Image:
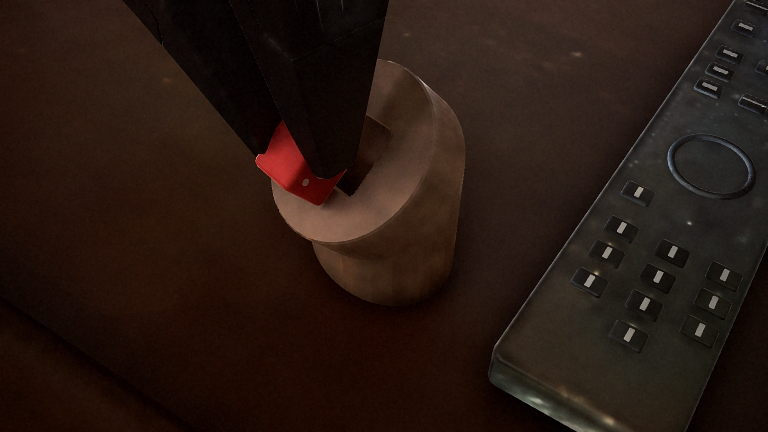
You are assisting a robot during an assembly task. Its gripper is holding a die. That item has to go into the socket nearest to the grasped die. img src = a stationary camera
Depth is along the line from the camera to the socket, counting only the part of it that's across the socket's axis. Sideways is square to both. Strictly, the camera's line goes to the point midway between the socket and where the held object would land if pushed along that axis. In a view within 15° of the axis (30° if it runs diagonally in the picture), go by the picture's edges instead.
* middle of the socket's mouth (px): [347, 148]
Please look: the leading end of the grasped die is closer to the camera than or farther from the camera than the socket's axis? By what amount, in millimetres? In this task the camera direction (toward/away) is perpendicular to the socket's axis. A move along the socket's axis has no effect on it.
farther, 3 mm
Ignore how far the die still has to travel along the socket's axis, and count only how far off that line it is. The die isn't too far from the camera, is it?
Yes, it is.
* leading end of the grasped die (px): [321, 171]
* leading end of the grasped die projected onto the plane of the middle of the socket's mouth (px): [323, 172]
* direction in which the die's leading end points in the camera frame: [0.52, 0.28, 0.81]
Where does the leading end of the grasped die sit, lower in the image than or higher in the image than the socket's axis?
lower
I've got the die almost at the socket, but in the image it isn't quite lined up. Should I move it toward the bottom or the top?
top
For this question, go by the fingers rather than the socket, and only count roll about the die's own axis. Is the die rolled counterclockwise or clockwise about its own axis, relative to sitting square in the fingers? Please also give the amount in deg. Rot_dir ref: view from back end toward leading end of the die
clockwise, 20 deg
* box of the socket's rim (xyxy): [301, 99, 395, 200]
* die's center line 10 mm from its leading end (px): [295, 156]
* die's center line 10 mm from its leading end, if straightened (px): [295, 156]
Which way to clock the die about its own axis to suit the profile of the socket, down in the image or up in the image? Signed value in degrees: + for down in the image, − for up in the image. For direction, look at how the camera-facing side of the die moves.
-2
